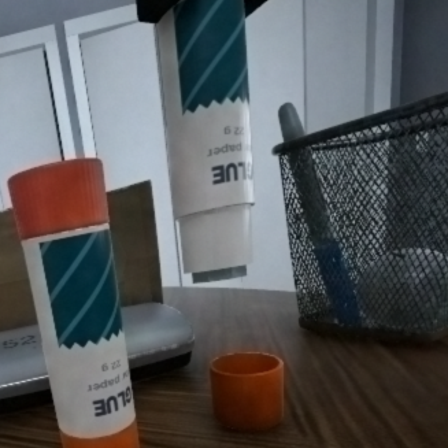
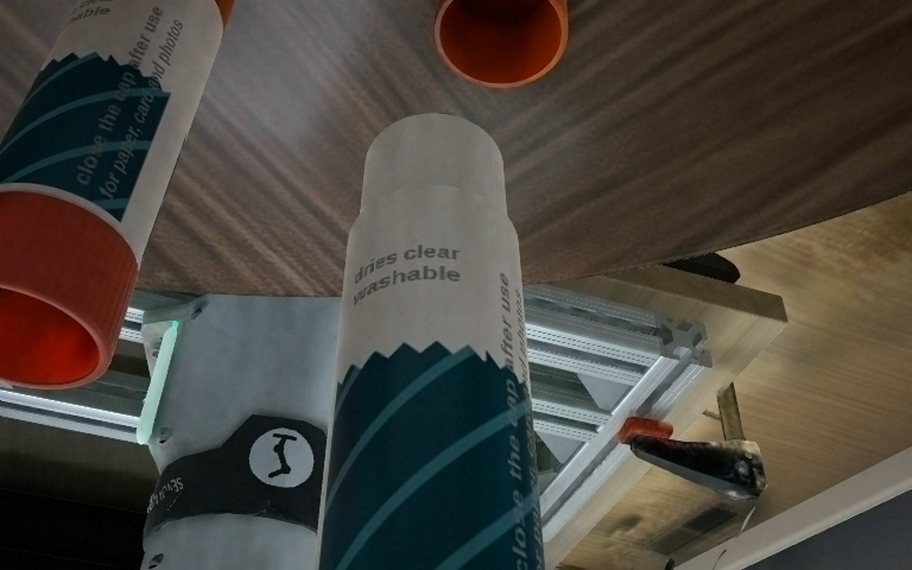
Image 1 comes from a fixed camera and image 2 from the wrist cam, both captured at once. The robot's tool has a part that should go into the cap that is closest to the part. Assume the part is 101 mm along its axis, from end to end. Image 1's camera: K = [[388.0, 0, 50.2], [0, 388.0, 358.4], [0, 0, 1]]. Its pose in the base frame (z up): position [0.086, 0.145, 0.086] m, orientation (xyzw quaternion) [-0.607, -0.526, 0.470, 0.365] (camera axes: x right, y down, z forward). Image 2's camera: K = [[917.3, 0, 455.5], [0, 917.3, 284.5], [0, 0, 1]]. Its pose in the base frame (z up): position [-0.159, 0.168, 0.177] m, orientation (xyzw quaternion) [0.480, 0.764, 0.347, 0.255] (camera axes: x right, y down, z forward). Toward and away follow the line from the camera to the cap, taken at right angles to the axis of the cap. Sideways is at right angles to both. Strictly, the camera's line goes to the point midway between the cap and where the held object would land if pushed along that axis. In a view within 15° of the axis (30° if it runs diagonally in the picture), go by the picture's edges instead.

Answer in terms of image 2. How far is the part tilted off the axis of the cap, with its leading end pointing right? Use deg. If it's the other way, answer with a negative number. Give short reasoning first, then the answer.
Leading end at (434, 155)
50 mm back along its center line: (431, 389)
If it were straight, that would be at (408, 406)
The difference has a component of 22.5 px right
At about 7.4 px/mm, that's 22.5 / 7.4 = 3.0 mm
Its back end leans asin(3.0 / 50) = 3° that way, so its leading end points left
=> -3

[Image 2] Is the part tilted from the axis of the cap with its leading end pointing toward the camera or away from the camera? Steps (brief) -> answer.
If it were straight, the part would be seen about 43° from end-on
It's seen about 38° from end-on
Its back end leans 43 - 38 = 5° toward the camera, so its leading end points away from the camera
=> Away

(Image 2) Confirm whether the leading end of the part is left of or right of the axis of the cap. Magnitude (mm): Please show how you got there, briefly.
Leading end at (434, 155), cap at (500, 34)
Gap along the axis ≈ 35.6 mm
Pushed straight in, it lands at (447, 30)
Its miss has a component of 53.2 px left
Scale that way ≈ 5.11 px/mm
Offset = 53.2 / 5.11 = 10.4 mm
=> 10.4 mm left

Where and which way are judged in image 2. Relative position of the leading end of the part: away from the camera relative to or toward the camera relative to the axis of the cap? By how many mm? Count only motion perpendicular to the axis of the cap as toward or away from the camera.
0.0 mm
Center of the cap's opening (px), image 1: (244, 363)
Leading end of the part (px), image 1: (218, 279)
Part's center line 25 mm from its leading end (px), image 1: (212, 207)
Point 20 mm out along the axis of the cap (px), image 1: (242, 314)
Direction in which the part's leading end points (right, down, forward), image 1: [0.16, 0.97, 0.19]
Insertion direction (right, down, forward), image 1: [0.19, 0.94, 0.29]
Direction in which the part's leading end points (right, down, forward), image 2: [-0.01, -0.72, 0.69]
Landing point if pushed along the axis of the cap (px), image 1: (224, 370)

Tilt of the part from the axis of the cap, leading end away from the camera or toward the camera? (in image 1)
Toward

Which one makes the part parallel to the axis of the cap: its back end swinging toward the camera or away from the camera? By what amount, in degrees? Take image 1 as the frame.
6° toward
